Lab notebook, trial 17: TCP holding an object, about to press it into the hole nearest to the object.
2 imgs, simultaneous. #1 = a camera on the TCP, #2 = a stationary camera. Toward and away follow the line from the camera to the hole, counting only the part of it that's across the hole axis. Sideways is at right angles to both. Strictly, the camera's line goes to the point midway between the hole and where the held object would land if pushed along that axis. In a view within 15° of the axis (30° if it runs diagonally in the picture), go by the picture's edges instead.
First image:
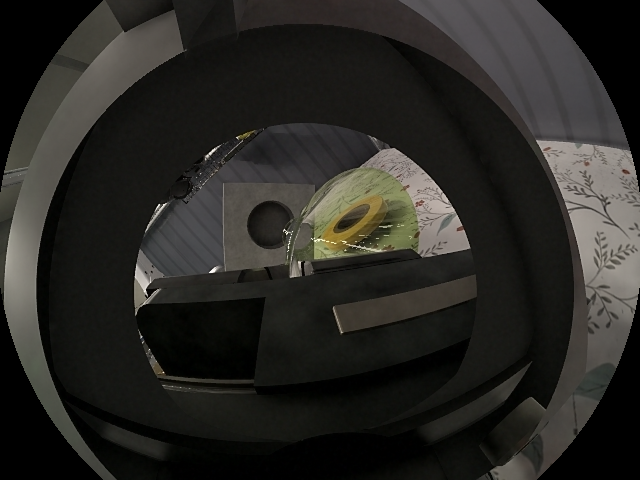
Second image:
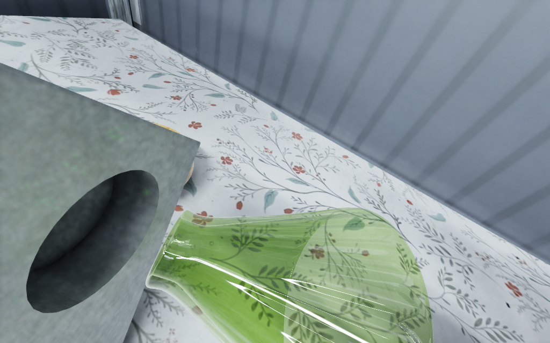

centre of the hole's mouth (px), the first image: [271, 225]
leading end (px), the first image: [298, 235]
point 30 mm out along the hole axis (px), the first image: [276, 227]
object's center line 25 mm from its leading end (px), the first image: [314, 240]
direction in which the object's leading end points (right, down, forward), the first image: [-0.54, -0.18, 0.82]
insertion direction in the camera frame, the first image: [-0.33, -0.12, 0.94]
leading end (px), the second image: [166, 244]
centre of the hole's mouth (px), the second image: [112, 233]
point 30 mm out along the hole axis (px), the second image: [207, 271]
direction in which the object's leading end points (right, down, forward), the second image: [-0.88, -0.42, -0.23]
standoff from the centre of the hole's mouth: 0.78 cm
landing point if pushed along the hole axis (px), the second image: [147, 237]
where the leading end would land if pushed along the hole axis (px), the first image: [296, 234]
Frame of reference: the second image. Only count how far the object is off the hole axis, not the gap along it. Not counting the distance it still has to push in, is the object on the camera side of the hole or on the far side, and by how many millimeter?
On the far side, 22.7 mm.
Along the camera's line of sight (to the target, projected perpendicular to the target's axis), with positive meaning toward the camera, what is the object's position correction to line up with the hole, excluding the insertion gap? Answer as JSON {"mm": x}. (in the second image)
{"mm": 22.7}
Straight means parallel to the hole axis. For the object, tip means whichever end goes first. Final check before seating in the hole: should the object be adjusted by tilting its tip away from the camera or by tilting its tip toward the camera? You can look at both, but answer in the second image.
It should be adjusted by tilting its tip 14° away from the camera.
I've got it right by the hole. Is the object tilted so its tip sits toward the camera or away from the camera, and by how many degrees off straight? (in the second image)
Tip toward the camera, 14°
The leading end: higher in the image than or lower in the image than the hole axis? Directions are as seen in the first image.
lower
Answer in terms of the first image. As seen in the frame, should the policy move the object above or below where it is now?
Above
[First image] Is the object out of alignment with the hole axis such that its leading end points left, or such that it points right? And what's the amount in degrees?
14° left
